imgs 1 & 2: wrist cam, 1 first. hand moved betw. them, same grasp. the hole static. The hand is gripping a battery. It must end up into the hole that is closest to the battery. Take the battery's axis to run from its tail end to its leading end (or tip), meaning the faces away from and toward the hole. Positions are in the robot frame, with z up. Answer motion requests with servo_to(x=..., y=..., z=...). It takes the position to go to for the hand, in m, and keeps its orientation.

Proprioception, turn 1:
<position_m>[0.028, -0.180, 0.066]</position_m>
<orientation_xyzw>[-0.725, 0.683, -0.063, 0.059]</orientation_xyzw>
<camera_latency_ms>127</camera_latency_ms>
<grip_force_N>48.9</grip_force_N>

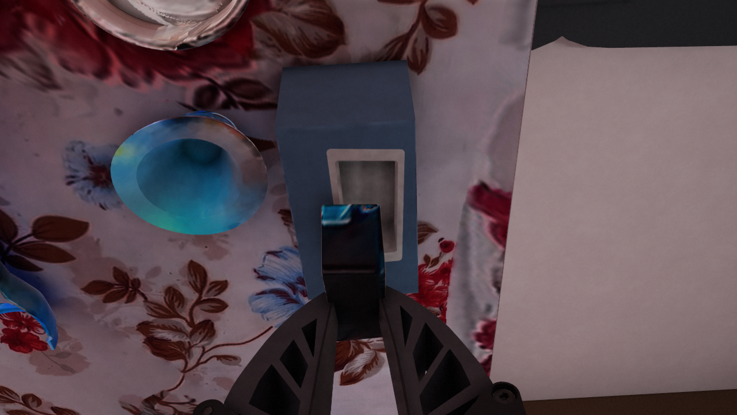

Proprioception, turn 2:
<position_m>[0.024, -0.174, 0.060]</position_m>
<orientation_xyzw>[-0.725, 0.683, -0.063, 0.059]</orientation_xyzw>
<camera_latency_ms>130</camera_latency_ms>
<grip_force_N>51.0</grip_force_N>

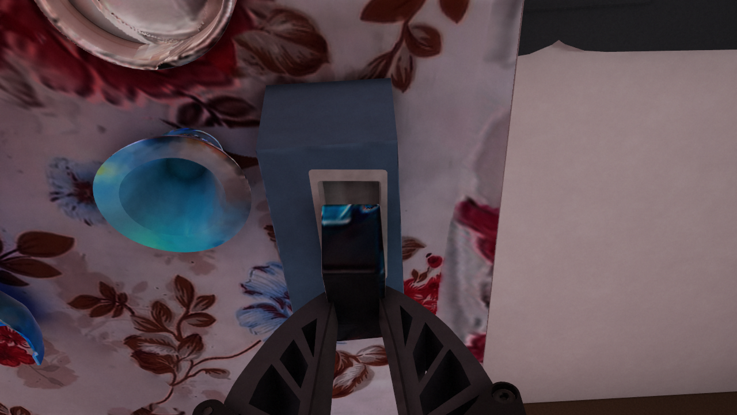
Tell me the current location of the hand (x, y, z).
[0.024, -0.174, 0.060]

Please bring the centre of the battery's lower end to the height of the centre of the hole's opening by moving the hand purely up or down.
servo_to(x=0.024, y=-0.174, z=0.052)

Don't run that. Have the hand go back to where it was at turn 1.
servo_to(x=0.028, y=-0.180, z=0.066)
